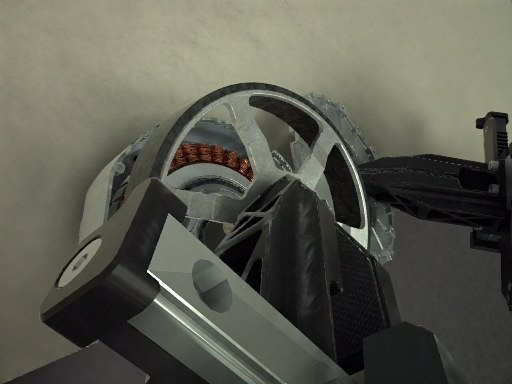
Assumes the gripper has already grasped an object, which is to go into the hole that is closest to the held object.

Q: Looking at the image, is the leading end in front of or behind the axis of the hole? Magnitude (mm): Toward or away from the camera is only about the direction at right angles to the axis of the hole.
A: 5.0 mm in front
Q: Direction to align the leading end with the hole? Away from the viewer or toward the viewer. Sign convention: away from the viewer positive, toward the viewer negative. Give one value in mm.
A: +5.0
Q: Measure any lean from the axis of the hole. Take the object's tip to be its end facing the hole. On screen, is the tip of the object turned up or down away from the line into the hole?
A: up
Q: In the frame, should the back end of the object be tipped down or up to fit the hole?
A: up
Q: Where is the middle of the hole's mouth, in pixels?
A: (222, 238)
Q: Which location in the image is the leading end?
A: (229, 226)
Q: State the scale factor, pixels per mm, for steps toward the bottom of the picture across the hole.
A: 2.7
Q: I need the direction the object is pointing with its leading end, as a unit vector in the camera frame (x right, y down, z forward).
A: [-0.60, 0.11, 0.79]
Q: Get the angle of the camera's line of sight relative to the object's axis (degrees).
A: 34
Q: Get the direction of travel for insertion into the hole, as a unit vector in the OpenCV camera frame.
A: [-0.59, 0.26, 0.77]
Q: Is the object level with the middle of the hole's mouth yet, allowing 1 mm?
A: no
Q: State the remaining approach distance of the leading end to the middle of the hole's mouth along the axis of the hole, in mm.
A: 14.2 mm
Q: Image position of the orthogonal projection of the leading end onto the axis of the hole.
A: (244, 231)
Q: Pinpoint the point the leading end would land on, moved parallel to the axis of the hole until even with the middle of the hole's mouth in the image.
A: (208, 234)
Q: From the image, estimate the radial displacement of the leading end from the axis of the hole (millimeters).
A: 6.0
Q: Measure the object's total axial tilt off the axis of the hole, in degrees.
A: 9
